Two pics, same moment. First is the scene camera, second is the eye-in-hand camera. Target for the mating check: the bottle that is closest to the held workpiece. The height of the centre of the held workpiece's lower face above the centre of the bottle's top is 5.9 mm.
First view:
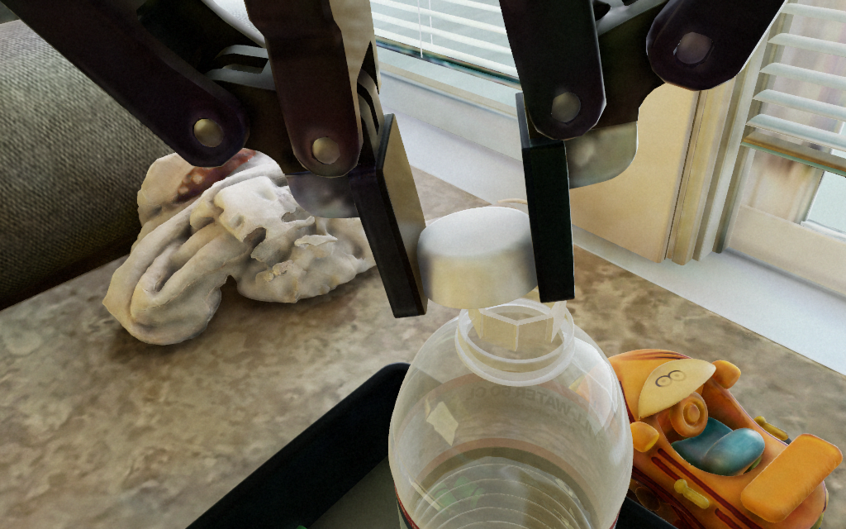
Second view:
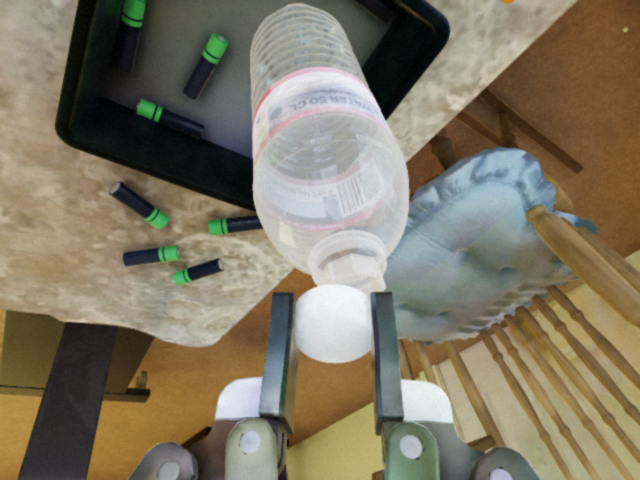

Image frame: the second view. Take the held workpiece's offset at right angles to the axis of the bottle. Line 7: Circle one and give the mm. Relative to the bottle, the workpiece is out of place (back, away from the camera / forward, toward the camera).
Back, away from the camera, 1 mm
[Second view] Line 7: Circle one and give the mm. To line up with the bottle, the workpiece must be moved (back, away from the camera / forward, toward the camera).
Forward, toward the camera, 1 mm
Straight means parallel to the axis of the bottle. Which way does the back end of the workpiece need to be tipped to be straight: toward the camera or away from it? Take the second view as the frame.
The back end needs to be tipped away from the camera.
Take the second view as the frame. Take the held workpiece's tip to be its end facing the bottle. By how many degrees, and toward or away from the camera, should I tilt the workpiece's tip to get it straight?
10 degrees, toward the camera.
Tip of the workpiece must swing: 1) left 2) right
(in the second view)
1
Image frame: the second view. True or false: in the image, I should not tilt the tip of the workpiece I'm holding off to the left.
False
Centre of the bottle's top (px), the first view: [517, 292]
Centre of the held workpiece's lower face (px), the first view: [482, 275]
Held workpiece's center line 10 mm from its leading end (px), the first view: [475, 234]
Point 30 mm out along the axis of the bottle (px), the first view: [524, 172]
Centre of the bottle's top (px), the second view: [354, 291]
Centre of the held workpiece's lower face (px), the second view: [334, 313]
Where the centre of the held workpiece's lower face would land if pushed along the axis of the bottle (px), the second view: [331, 298]
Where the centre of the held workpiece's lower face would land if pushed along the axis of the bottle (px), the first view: [482, 296]
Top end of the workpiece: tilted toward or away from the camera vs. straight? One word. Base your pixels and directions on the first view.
away
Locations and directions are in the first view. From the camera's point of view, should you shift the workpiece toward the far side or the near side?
The far side
